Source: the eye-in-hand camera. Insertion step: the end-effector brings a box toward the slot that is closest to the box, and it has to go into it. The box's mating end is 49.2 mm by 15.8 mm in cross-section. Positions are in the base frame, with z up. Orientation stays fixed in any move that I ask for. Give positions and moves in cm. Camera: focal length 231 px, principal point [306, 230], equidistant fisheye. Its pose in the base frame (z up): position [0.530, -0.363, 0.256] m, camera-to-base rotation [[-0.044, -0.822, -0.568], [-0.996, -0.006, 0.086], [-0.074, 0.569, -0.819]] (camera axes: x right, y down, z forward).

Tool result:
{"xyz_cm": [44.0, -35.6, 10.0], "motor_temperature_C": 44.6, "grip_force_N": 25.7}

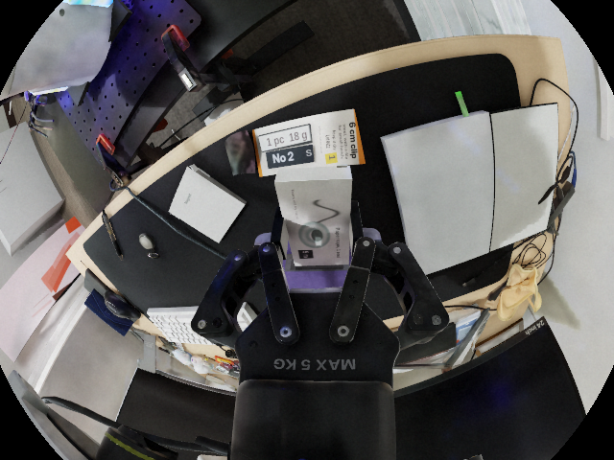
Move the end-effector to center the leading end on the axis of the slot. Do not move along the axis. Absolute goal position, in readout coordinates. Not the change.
[44.0, -35.1, 9.9]
